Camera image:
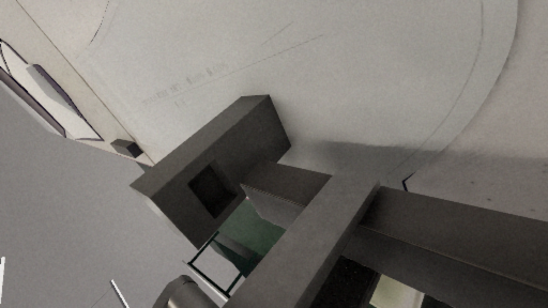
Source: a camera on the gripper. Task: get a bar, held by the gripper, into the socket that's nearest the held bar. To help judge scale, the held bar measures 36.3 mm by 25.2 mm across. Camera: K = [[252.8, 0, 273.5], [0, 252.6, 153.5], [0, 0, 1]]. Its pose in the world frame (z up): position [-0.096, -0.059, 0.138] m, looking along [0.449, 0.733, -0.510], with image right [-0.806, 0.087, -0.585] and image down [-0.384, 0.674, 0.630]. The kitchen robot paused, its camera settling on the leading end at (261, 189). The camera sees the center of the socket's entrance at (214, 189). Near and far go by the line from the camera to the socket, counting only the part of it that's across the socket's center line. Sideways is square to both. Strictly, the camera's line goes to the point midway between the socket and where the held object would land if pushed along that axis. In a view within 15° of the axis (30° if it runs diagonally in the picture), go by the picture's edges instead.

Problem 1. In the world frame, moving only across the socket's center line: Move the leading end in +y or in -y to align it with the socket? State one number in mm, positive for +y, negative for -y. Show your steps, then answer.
Move down in the image ≈ 10.9 mm, along [-0.18, 0.47, 0.86]
Move away from the camera ≈ -21.7 mm, along [-0.31, 0.80, -0.51]
y: 10.9 × 0.47 + -21.7 × 0.8 = -12.2 mm
So: -12.2
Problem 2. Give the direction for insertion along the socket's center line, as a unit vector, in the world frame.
[0.93, 0.36, 0.00]
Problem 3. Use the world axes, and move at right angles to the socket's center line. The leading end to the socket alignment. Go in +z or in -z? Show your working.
Move down in the image ≈ 10.9 mm, along [-0.18, 0.47, 0.86]
Move away from the camera ≈ -21.7 mm, along [-0.31, 0.80, -0.51]
z: 10.9 × 0.86 + -21.7 × -0.51 = 20.4 mm
So: +z
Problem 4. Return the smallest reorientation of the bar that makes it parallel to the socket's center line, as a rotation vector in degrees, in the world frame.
[1, -2, -1]
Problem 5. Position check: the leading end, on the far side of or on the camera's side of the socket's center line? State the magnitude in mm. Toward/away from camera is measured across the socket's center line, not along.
Far side, 21.7 mm
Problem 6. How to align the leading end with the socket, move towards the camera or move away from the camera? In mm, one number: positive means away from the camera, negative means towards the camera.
-21.7
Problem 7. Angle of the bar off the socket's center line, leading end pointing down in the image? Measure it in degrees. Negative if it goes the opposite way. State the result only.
-1
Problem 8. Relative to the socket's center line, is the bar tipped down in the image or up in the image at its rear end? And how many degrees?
Down, 1°
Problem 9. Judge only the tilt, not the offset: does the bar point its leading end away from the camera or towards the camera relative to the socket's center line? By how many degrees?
Away, 1°
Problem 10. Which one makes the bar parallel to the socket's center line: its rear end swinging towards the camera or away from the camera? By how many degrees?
Away, 1°
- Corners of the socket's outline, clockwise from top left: (186, 184), (214, 158), (238, 194), (214, 219)
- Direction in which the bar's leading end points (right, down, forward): [-0.70, -0.13, 0.71]
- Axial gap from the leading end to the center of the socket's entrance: 22.5 mm
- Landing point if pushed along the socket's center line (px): (241, 183)
